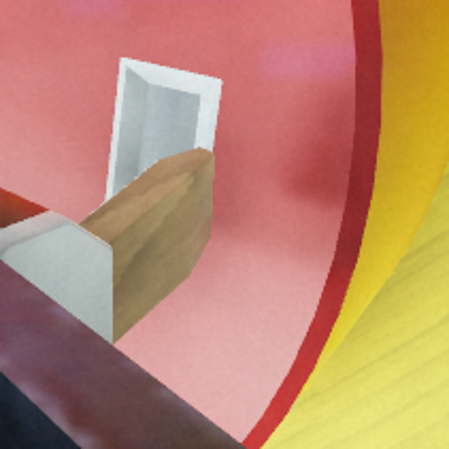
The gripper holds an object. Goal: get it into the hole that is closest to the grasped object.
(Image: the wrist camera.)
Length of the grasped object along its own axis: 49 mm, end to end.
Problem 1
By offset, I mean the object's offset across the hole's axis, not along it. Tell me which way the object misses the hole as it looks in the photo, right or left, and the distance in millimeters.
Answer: Right, 6 millimeters
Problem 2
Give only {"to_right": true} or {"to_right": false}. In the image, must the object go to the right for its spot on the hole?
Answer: {"to_right": false}
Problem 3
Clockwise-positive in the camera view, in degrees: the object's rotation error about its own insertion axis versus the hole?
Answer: 2.6°
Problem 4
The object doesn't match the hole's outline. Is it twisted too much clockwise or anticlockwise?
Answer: clockwise
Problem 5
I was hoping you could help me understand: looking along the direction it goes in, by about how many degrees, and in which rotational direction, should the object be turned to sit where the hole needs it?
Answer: 2.6° counterclockwise
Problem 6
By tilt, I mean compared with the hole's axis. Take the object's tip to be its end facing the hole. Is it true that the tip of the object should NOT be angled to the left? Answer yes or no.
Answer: no
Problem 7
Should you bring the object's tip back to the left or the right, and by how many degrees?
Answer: The left, 13.9°
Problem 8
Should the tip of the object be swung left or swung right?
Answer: It should be swung left.
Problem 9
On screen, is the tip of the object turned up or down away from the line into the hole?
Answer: up
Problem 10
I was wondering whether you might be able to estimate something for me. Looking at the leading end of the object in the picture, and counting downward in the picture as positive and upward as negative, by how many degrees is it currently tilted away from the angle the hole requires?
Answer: -14.5°
